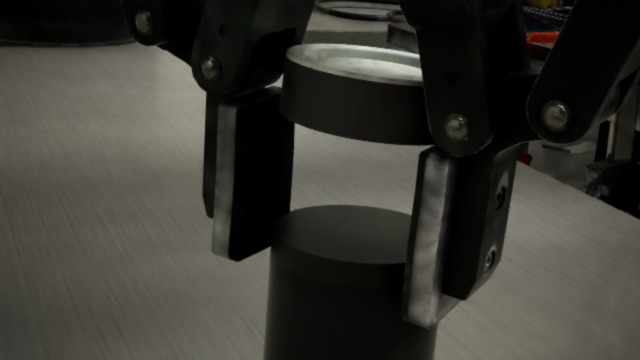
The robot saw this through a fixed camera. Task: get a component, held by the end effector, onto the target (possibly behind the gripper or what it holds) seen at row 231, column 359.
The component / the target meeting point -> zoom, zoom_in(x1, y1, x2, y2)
zoom_in(160, 30, 460, 330)
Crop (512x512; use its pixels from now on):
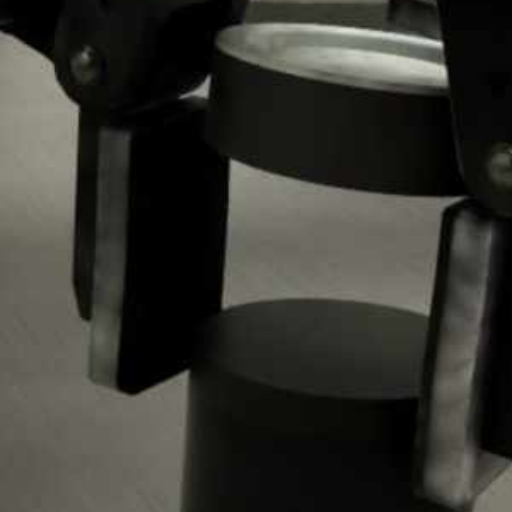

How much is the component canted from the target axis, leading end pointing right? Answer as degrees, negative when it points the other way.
-3

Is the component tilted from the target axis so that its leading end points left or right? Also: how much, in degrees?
left, 3 deg

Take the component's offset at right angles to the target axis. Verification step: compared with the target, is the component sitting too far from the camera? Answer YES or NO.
NO

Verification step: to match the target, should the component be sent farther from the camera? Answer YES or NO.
YES

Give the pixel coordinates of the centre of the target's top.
(341, 344)

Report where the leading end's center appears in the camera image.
(361, 153)

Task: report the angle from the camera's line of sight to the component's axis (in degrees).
78 deg

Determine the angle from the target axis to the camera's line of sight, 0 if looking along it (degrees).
71 deg

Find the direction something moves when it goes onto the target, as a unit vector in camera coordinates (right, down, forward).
[-0.07, 0.96, 0.28]

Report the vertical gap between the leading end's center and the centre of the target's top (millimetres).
27.2 mm

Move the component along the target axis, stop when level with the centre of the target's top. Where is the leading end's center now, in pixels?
(344, 355)

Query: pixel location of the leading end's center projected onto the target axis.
(357, 146)
